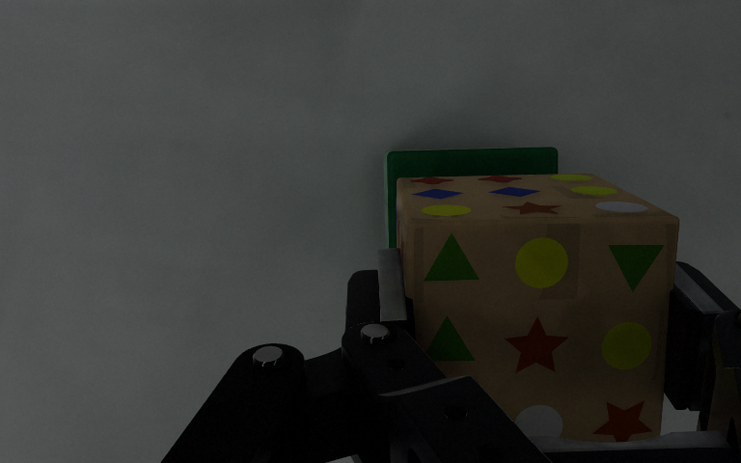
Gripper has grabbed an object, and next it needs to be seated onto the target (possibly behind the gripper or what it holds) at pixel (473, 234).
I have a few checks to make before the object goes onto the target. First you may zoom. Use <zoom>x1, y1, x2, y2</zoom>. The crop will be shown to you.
<zoom>250, 33, 680, 463</zoom>
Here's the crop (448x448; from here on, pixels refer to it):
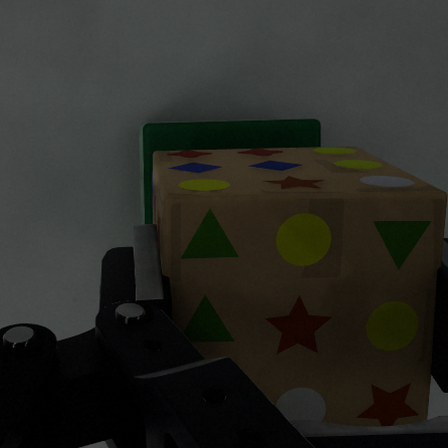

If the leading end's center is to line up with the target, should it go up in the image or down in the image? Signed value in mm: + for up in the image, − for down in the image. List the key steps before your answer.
Leading end at (251, 246), target at (233, 210)
Gap along the axis ≈ 9.4 mm
Pushed straight on, it lands at (245, 240)
Its miss has a component of 29.7 px down in the image
Scale that way ≈ 3.51 px/mm
Offset = 29.7 / 3.51 = 8.5 mm
=> 8.5

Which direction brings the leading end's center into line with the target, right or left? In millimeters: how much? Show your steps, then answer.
Leading end at (251, 246), target at (233, 210)
Gap along the axis ≈ 9.4 mm
Pushed straight on, it lands at (245, 240)
Its miss has a component of 13.1 px right
Scale that way ≈ 3.54 px/mm
Offset = 13.1 / 3.54 = 3.7 mm
=> Left, 3.7 mm

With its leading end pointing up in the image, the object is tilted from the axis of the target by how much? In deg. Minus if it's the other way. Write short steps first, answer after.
Leading end at (251, 246)
50 mm back along its center line: (296, 320)
If it were straight, that would be at (297, 290)
The difference has a component of 29.7 px down in the image
At about 4.88 px/mm, that's 29.7 / 4.88 = 6.1 mm
Its tail end leans asin(6.1 / 50) = 7° that way, so its leading end points up in the image
=> 7

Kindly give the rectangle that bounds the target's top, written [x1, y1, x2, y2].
[142, 118, 322, 299]

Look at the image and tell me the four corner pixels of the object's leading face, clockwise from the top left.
(152, 148), (357, 145), (344, 337), (153, 340)

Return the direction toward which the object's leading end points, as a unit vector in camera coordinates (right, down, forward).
[0.00, -0.24, 0.97]
